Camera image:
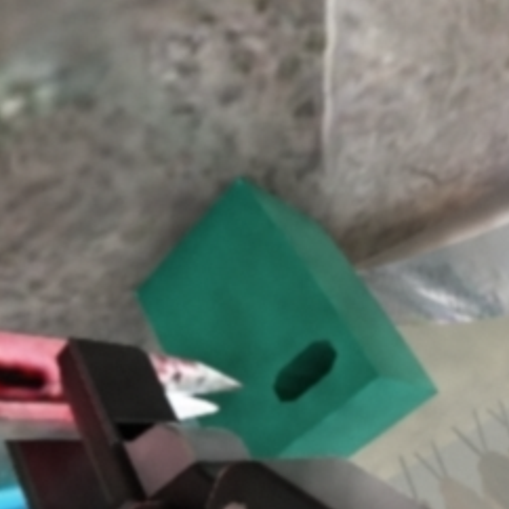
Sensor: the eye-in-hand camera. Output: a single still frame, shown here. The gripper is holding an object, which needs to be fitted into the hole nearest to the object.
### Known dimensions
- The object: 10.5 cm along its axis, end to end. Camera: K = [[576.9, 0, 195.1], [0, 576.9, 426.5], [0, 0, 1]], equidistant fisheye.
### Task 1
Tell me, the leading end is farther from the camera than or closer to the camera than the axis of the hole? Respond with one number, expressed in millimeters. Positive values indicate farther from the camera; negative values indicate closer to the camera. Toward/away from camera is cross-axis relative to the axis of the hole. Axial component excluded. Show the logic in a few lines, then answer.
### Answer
Leading end at x=229, y=397, hole at x=304, y=371
Gap along the axis ≈ 3.4 mm
Pushed straight in, it lands at x=236, y=398
Its miss has a component of 62.5 px farther from the camera
Scale that way ≈ 2.88 px/mm
Offset = 62.5 / 2.88 = 21.7 mm
Answer: 21.7
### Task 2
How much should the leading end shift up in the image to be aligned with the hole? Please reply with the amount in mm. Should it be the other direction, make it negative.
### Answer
10.5
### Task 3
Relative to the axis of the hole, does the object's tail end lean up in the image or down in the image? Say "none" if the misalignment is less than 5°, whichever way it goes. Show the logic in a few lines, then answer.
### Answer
Leading end at x=229, y=397
50 mm back along its center line: x=97, y=386
If it were straight, that would be at x=96, y=384
The difference has a component of 2.2 px down in the image
At about 4.34 px/mm, that's 2.2 / 4.34 = 0.5 mm
Its tail end leans asin(0.5 / 50) = 1° that way, so its leading end points up in the image
Answer: none
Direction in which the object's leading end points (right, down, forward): [0.65, 0.01, 0.76]
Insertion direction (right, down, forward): [0.66, 0.02, 0.75]
